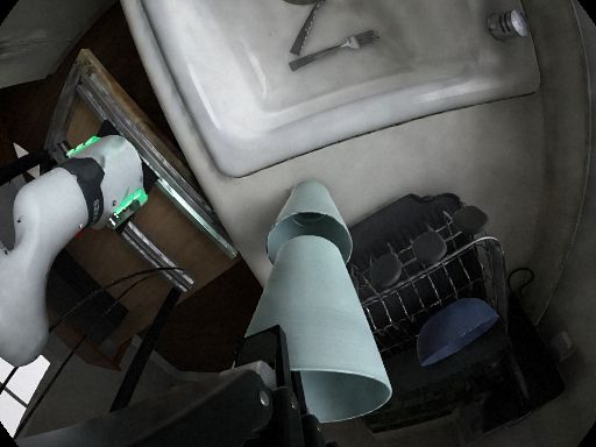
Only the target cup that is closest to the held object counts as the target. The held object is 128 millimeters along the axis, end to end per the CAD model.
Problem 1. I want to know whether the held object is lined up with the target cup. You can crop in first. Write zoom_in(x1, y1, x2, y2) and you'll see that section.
zoom_in(150, 127, 470, 447)
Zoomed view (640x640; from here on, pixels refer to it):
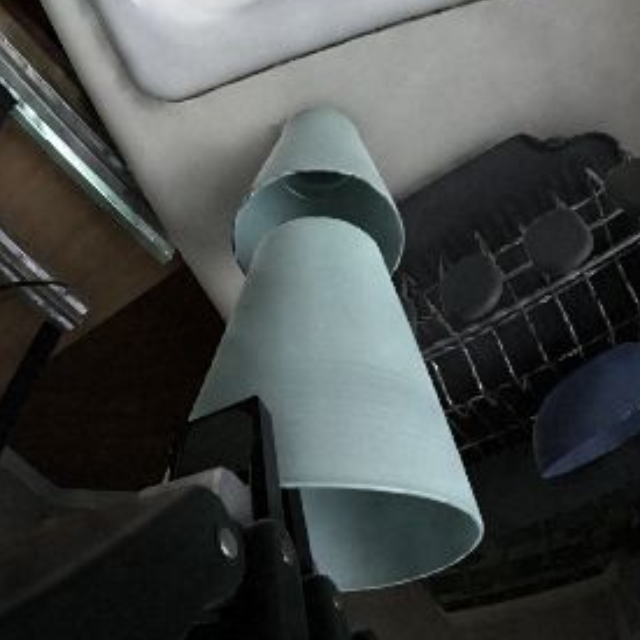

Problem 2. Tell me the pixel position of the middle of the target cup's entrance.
(318, 245)

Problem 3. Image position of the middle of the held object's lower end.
(318, 267)

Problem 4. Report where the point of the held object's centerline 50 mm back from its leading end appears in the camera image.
(317, 351)

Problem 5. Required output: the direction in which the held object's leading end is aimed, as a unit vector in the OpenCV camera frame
[0.04, -0.49, 0.87]

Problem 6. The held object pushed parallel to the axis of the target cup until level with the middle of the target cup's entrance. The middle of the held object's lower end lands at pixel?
(319, 227)

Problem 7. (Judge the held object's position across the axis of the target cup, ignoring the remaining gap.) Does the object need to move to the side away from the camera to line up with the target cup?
Yes

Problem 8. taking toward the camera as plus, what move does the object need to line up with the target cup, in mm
-11 mm
